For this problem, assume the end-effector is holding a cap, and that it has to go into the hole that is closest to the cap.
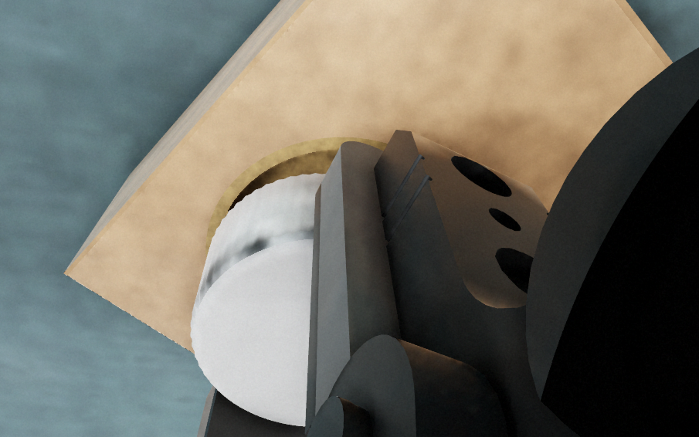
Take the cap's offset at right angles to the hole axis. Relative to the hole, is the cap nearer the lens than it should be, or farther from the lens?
Nearer
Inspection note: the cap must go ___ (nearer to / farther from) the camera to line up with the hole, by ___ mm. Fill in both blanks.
Farther from, 2.1 mm
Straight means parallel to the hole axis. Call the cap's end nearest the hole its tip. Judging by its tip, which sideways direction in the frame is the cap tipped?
Left
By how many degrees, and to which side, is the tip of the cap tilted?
2° to the left
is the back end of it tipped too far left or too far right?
right
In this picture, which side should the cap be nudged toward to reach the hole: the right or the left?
It should be nudged toward the right.
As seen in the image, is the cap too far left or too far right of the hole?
Too far left
